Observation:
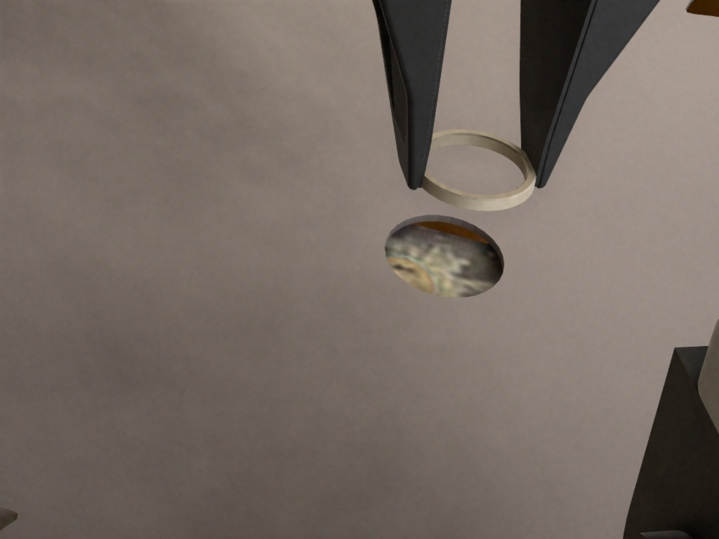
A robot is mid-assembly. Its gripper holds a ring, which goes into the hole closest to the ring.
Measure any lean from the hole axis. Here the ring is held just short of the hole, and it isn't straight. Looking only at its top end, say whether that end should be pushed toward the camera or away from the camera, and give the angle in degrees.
Toward the camera, 6°
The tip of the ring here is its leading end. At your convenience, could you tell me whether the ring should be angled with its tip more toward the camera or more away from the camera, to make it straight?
Away
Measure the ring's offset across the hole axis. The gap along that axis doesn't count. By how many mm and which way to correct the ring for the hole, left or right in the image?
1.8 mm left
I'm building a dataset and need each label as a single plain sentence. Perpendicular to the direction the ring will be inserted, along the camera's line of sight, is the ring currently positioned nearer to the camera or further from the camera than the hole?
It is positioned nearer to the camera.
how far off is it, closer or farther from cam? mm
closer, 2.2 mm
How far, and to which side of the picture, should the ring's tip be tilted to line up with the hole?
2° to the left
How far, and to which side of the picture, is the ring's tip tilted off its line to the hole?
2° to the right
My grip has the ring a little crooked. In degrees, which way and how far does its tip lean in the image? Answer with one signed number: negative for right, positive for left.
-2°
